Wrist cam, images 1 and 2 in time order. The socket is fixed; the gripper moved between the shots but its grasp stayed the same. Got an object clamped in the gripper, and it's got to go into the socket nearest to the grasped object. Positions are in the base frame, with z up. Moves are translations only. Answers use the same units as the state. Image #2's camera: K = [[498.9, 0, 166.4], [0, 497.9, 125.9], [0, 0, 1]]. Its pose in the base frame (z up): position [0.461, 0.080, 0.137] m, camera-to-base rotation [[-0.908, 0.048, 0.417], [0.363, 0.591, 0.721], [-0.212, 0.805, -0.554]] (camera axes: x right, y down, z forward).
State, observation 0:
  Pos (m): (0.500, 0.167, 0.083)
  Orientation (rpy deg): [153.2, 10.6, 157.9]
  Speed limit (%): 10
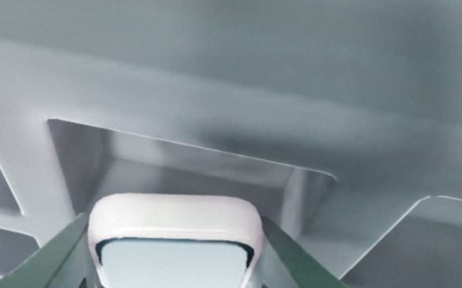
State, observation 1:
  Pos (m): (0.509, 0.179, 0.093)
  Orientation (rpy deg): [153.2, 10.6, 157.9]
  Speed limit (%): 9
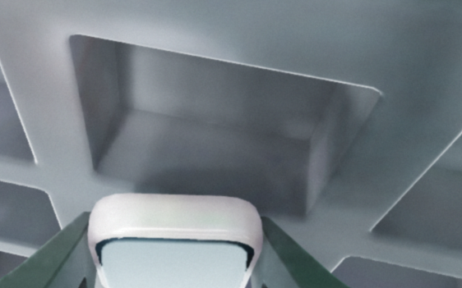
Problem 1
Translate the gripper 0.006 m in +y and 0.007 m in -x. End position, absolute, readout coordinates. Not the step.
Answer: (0.502, 0.185, 0.093)
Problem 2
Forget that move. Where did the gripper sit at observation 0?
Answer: (0.500, 0.167, 0.083)
